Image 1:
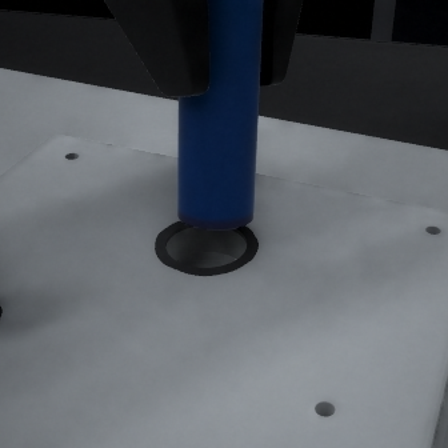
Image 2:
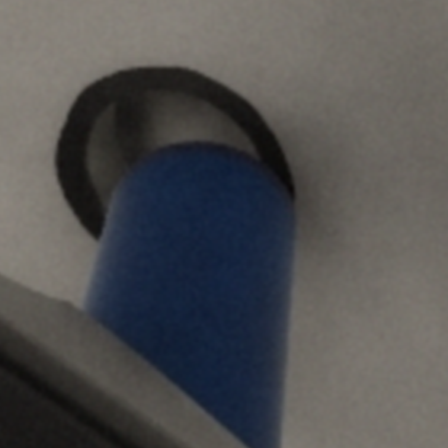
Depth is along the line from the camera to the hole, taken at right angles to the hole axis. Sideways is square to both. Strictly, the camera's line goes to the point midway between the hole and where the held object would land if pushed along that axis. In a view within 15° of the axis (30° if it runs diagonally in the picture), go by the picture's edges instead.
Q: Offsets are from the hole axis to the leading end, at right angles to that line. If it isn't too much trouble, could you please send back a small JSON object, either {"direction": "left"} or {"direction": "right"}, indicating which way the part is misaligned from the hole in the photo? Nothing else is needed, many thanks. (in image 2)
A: {"direction": "right"}
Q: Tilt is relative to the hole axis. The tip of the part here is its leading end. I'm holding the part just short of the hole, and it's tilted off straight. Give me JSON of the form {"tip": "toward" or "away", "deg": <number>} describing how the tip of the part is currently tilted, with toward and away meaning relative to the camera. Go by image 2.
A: {"tip": "away", "deg": 6}
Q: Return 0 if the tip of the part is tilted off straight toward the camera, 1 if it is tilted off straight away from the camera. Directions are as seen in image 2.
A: 1
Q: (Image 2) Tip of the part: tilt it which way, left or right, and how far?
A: 11° to the right
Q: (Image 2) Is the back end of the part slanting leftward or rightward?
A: It slants rightward.
